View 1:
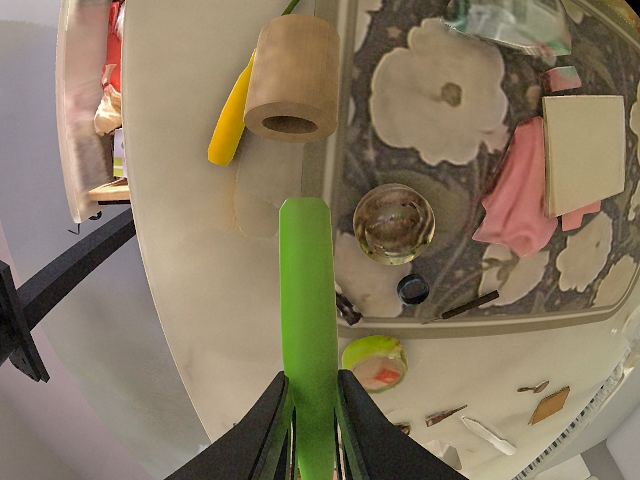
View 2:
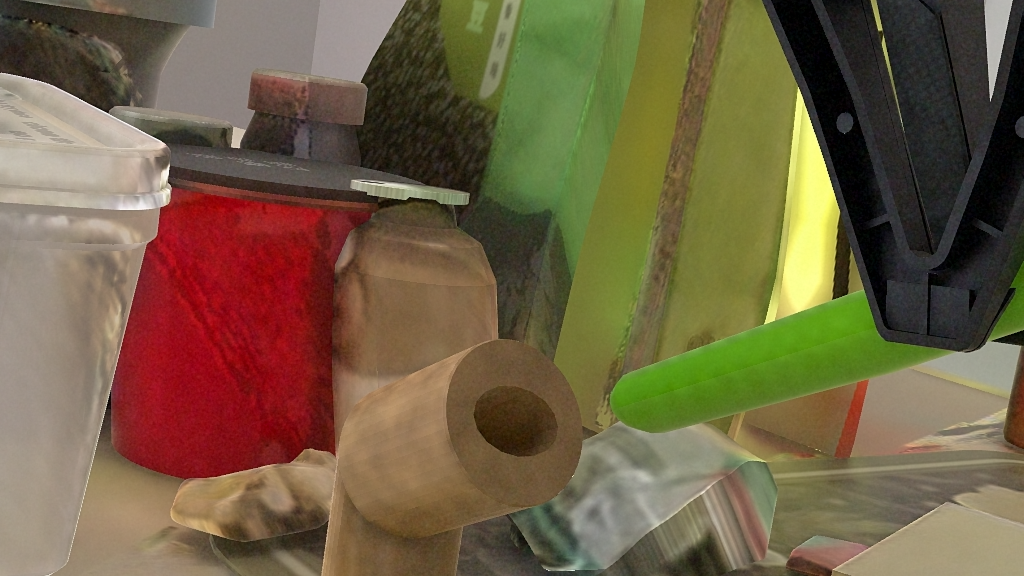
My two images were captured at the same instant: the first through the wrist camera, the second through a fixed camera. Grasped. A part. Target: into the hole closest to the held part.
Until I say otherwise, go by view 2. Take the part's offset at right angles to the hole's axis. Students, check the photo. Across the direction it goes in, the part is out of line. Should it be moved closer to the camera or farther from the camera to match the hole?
Closer

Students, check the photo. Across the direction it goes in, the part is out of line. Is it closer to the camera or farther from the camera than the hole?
Farther

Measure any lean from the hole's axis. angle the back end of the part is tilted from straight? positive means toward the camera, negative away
-5°

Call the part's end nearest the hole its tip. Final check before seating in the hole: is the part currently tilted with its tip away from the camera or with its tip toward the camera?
It is tilted with its tip 5° toward the camera.
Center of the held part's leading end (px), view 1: (304, 200)
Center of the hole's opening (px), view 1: (289, 125)
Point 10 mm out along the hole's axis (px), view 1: (287, 153)
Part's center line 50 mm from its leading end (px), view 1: (311, 358)
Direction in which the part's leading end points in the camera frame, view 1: [-0.04, -1.00, 0.07]
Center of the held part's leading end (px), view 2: (634, 406)
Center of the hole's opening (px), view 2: (516, 421)
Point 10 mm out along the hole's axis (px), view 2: (550, 408)
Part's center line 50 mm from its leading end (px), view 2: (886, 328)
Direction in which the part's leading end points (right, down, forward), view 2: [-0.66, 0.28, 0.70]
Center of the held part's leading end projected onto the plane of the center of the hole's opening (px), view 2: (547, 435)
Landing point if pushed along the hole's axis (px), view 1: (309, 130)
